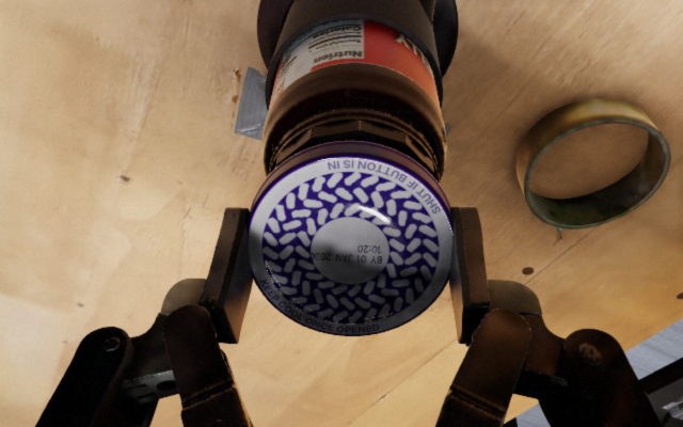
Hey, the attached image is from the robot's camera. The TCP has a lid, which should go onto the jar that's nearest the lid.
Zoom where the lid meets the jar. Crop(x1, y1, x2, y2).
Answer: crop(210, 30, 540, 360)
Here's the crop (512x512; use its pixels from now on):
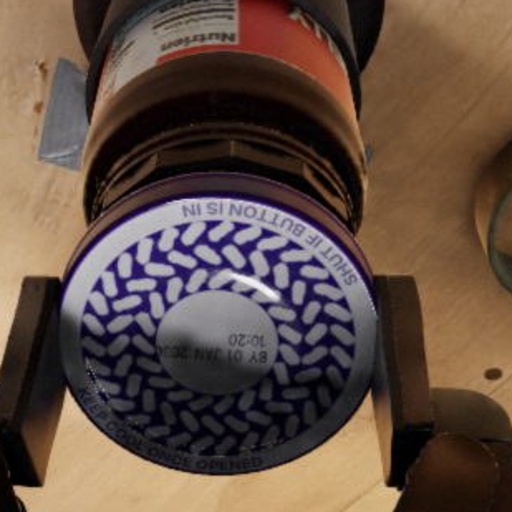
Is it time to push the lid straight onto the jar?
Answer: Not yet. Swing the lid's rear end 16° further from the camera, pivoting on its leading end. Move the lid 1 mm to the right and 1 mm further from the camera. Then guide it straight on.
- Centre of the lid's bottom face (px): (217, 323)
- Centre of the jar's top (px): (221, 268)
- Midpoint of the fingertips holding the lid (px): (218, 283)
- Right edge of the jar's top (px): (355, 270)
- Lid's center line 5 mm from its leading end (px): (217, 336)
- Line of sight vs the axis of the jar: 41°
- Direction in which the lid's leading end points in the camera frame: [0.04, -0.45, 0.89]
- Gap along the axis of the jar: 18 mm
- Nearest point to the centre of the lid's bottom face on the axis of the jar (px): (220, 326)
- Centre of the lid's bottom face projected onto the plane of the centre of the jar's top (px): (219, 265)
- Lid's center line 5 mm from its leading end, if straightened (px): (217, 341)
